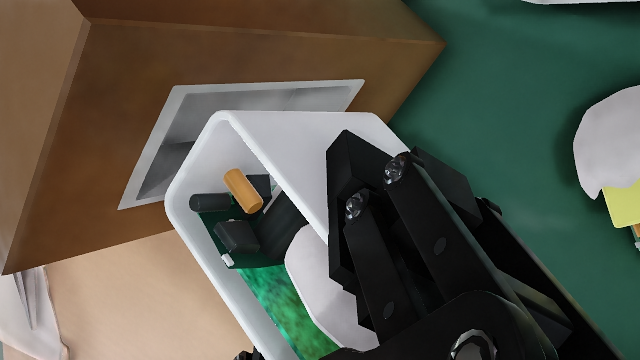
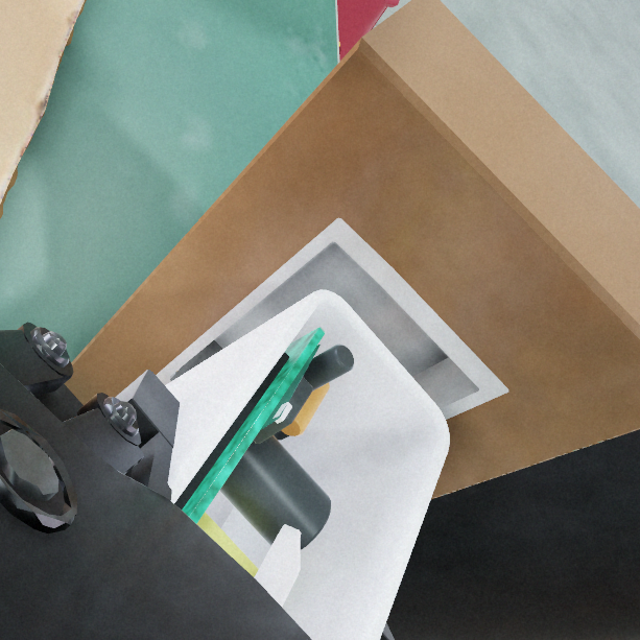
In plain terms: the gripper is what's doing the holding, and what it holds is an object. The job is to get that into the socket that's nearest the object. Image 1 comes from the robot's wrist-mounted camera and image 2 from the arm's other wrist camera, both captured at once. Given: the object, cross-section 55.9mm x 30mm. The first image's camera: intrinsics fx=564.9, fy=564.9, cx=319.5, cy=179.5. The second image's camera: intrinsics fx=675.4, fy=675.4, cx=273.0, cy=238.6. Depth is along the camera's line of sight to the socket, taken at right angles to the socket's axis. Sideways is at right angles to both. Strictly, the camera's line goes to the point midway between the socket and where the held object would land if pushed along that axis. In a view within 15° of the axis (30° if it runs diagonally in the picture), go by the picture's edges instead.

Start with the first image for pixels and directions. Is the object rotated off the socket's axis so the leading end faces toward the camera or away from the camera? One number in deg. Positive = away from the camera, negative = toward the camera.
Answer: +1
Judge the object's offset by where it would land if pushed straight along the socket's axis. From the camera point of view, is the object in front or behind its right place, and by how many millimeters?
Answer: Behind, 2.5 mm
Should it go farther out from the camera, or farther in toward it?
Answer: Farther in toward the camera, 2.5 mm.
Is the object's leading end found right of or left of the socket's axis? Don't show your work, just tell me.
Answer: right
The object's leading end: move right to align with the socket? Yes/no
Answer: no
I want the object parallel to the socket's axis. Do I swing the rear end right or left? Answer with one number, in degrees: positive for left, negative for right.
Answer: -1
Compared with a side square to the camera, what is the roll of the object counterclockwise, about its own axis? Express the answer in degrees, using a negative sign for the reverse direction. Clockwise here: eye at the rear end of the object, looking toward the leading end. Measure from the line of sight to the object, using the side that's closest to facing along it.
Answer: +32
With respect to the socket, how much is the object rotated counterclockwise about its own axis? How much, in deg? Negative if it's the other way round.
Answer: -4
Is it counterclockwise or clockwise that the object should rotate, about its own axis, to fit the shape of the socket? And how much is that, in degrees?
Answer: counterclockwise, 4°
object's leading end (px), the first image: (275, 149)
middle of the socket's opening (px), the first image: (255, 137)
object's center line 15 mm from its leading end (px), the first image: (311, 193)
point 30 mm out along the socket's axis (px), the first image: (330, 228)
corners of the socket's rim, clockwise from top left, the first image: (184, 93), (354, 85), (300, 165), (133, 201)
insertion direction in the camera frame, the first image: [-0.61, -0.71, 0.35]
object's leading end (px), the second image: (277, 407)
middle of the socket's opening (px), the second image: (299, 383)
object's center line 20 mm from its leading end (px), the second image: (217, 497)
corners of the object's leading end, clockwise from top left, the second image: (147, 398), (331, 283), (452, 420), (238, 496)
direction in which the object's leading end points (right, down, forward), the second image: [0.45, -0.49, 0.75]
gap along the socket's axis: 4.7 mm
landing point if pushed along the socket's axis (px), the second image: (289, 389)
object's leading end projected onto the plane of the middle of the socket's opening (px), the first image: (264, 136)
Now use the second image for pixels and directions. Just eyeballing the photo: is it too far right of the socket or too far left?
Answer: It's too far left.
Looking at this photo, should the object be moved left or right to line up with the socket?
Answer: It should be moved right.
